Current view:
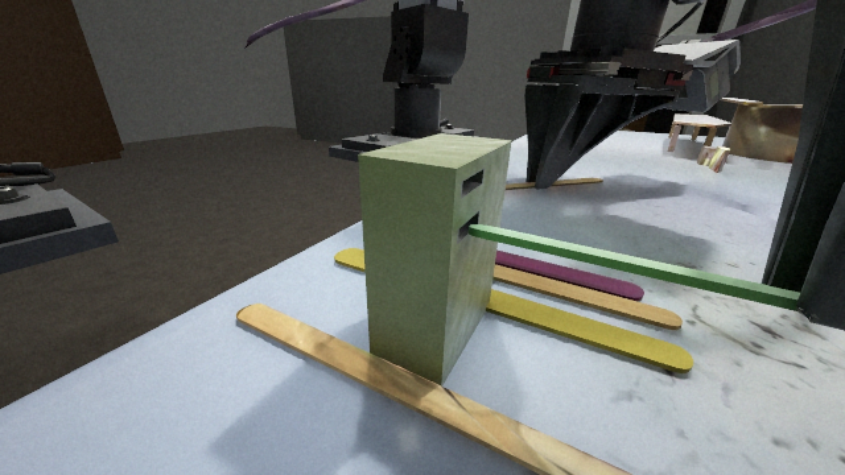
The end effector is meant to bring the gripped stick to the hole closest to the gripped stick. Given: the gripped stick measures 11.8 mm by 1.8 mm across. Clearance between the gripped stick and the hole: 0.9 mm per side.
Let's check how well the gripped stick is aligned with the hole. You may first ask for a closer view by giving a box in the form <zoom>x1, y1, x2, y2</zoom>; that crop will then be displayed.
<zoom>350, 90, 630, 370</zoom>
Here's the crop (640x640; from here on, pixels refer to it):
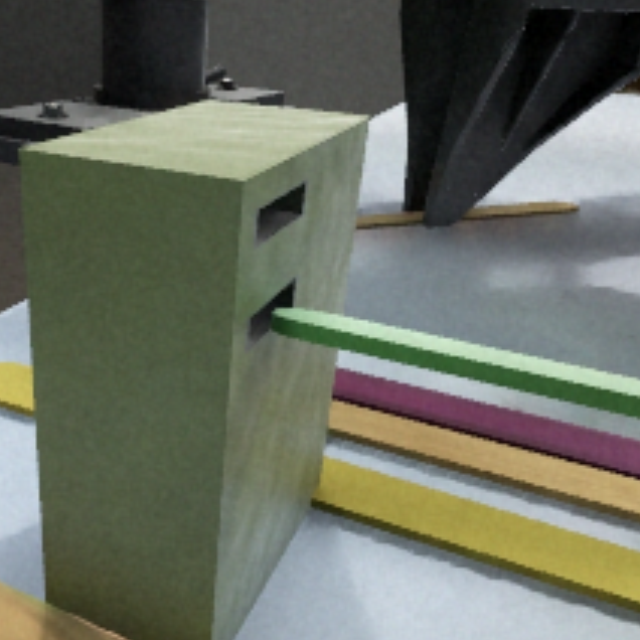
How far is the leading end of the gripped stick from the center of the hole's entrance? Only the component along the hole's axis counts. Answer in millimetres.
0.3 mm
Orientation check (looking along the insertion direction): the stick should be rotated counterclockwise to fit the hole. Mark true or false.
True
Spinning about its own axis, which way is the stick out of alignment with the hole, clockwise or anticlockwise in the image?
It's out clockwise.
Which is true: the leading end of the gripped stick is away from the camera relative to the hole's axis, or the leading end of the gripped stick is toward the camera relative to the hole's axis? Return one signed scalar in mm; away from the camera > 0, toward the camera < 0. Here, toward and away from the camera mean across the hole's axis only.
+0.6
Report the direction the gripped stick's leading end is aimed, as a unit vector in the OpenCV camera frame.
[-0.87, -0.22, 0.44]
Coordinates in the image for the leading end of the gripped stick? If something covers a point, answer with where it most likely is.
[275, 316]
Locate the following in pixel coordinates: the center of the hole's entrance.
[272, 312]
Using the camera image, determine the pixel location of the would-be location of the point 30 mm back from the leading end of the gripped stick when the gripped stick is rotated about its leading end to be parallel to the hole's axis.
[584, 385]
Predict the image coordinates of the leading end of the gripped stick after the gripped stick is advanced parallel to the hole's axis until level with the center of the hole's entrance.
[273, 316]
